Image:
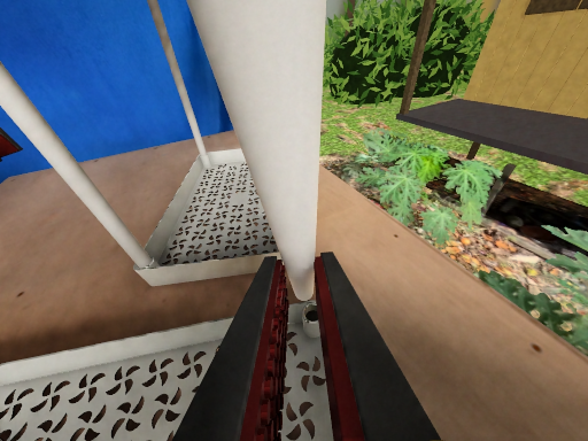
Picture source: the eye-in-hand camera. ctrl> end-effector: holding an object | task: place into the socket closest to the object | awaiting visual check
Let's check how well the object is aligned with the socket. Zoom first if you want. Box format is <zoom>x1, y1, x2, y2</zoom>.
<zoom>250, 240, 370, 360</zoom>
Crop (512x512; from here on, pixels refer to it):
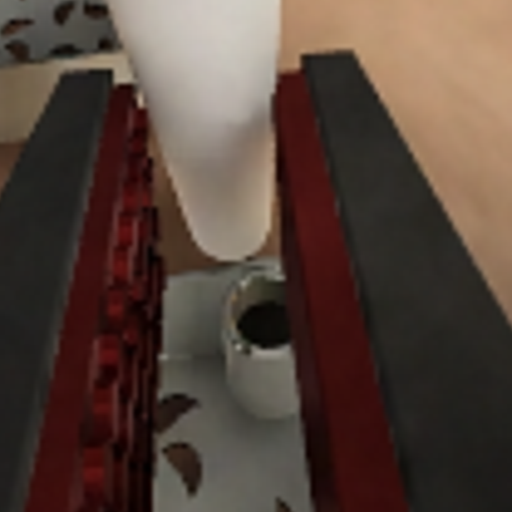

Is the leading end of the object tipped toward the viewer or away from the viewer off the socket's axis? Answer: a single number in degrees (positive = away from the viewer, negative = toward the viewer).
21

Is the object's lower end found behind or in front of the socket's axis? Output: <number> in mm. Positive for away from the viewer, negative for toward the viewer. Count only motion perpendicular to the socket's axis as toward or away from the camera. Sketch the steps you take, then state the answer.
Leading end at [229, 218], socket at [268, 310]
Gap along the axis ≈ 30.4 mm
Pushed straight in, it lands at [237, 316]
Its miss has a component of 4.0 px toward the viewer
Scale that way ≈ 5.73 px/mm
Offset = 4.0 / 5.73 = 0.7 mm
Answer: -0.7

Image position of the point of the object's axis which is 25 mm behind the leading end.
[223, 179]

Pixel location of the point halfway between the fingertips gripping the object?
[217, 194]

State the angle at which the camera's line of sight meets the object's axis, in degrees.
11

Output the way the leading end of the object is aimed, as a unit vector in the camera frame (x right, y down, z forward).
[0.07, 0.48, 0.87]

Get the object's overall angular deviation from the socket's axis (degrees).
21
